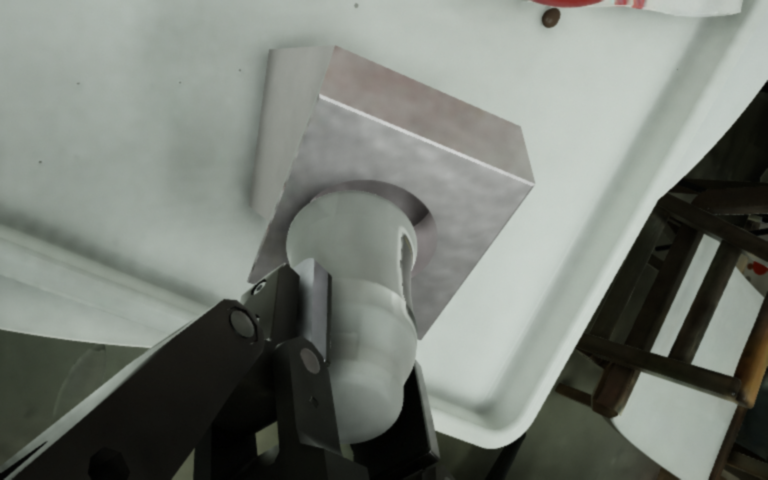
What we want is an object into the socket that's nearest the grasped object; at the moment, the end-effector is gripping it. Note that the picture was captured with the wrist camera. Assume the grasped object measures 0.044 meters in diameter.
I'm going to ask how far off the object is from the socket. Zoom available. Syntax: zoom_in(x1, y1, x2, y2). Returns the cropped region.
zoom_in(140, 80, 540, 480)
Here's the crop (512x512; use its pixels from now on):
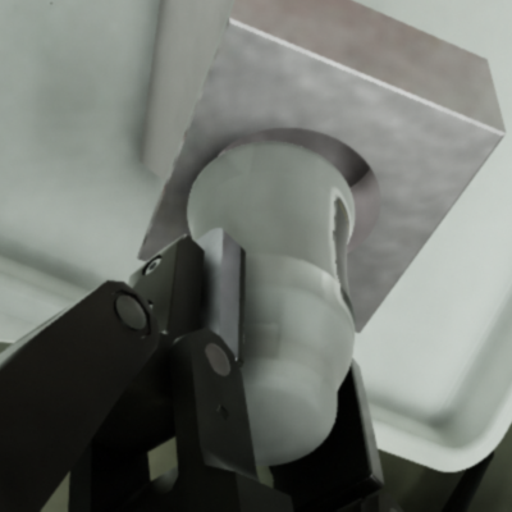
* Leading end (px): [271, 212]
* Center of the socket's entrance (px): [292, 201]
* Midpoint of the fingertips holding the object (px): [262, 311]
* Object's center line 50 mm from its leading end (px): [264, 347]
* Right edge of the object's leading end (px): [353, 221]
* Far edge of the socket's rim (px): [282, 264]
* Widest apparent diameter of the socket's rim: 177 px
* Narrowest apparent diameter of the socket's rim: 137 px
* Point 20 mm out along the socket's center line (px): [285, 252]
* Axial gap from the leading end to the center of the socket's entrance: 6 mm
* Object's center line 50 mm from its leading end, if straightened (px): [247, 363]
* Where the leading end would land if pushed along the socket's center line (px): [273, 199]
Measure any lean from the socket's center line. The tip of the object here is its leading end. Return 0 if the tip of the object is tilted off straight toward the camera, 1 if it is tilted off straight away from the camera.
1
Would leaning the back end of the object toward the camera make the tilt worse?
Yes
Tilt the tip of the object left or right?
Right
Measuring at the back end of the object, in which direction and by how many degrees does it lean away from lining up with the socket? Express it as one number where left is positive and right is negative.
-4°
